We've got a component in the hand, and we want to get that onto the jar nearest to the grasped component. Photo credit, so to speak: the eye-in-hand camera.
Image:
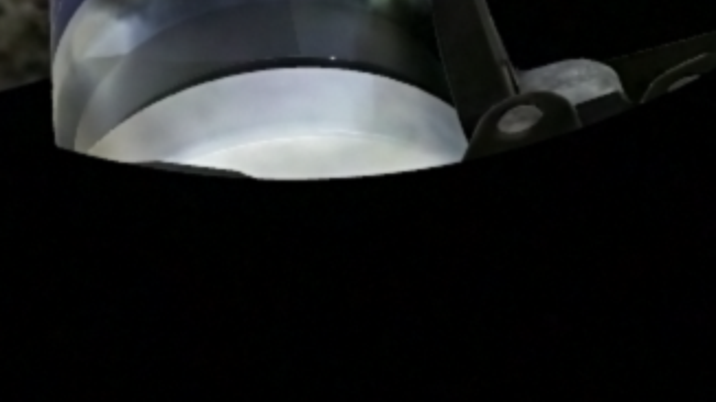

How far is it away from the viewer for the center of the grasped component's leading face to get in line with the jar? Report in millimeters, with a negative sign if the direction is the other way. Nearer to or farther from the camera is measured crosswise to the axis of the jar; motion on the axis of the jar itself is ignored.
-0.6
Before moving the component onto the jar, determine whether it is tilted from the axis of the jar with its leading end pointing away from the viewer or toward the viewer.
Away
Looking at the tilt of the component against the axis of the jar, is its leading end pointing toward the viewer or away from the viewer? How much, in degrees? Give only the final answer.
3° away
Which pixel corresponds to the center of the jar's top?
(278, 204)
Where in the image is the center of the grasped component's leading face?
(281, 240)
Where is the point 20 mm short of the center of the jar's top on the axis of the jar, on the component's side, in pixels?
(297, 314)
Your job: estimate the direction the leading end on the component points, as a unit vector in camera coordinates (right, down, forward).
[-0.11, -0.73, 0.67]
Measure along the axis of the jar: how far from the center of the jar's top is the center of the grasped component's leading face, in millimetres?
6.3 mm
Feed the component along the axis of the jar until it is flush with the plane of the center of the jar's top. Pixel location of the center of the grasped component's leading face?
(275, 207)
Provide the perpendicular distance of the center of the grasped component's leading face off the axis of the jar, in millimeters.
0.7
